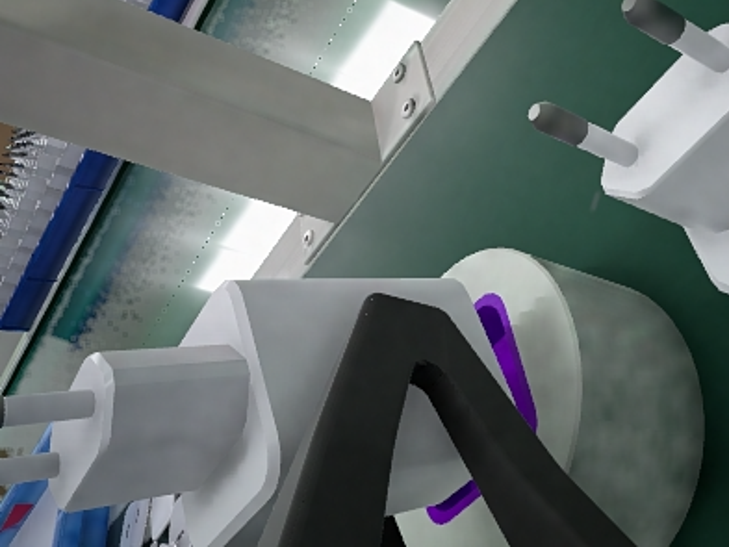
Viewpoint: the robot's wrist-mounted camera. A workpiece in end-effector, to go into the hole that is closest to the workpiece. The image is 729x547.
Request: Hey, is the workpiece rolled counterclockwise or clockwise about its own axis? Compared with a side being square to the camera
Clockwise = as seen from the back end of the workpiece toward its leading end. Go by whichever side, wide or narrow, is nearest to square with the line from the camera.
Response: counterclockwise

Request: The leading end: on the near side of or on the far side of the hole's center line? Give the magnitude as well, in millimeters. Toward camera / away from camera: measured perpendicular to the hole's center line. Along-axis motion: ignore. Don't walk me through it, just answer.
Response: 18.5 mm to the near side

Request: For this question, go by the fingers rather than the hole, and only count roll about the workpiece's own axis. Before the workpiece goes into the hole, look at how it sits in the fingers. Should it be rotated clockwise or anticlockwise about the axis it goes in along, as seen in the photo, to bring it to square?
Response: It should be rotated anticlockwise.

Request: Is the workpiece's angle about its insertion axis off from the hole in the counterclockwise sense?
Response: No.

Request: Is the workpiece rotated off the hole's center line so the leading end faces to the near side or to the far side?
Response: far side

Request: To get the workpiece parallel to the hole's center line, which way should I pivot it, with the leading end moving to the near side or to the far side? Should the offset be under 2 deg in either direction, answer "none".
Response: near side

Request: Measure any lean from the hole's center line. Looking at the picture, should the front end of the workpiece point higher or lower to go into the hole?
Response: lower

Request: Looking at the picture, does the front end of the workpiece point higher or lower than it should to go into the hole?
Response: higher

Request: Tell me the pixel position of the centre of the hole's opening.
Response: (464, 405)

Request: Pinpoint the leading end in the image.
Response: (443, 390)

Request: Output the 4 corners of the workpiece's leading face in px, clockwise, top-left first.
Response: (459, 264), (532, 434), (428, 514), (374, 356)

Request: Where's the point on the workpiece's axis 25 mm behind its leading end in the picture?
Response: (323, 405)

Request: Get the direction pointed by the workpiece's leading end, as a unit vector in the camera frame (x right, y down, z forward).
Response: [0.76, 0.07, 0.65]

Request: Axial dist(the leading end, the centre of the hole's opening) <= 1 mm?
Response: no

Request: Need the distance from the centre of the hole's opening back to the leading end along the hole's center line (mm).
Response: 18.5

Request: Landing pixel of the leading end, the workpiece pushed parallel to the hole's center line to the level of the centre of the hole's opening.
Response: (520, 405)

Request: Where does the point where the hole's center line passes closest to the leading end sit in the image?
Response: (391, 391)
